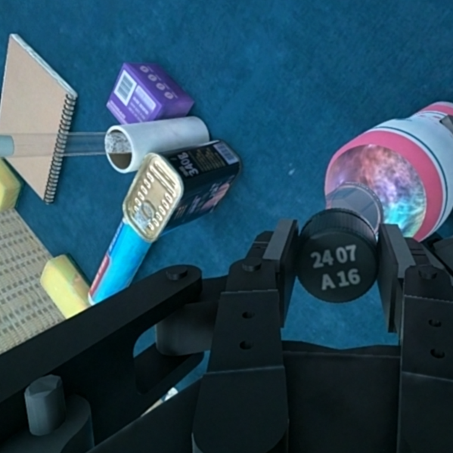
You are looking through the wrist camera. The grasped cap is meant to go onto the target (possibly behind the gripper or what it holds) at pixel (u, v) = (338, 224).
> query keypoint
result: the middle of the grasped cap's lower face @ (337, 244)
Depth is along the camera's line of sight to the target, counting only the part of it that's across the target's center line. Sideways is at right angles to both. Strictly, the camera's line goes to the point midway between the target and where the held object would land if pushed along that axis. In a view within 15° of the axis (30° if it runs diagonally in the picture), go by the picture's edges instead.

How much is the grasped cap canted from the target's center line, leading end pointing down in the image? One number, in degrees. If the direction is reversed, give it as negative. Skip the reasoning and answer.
-18.4
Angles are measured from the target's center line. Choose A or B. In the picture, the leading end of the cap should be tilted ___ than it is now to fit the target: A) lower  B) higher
A
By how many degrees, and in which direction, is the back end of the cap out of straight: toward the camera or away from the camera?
18.8°, toward the camera
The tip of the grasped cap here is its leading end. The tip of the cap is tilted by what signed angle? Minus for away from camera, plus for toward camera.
-18.8°
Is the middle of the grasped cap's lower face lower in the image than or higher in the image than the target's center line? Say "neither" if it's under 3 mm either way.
Lower
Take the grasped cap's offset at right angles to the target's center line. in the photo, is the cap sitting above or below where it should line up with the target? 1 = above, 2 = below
2
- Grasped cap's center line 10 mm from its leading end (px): (337, 256)
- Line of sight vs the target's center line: 34.2°
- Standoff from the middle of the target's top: 7 mm
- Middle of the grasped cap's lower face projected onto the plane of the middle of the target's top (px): (345, 237)
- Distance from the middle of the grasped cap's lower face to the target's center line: 6 mm
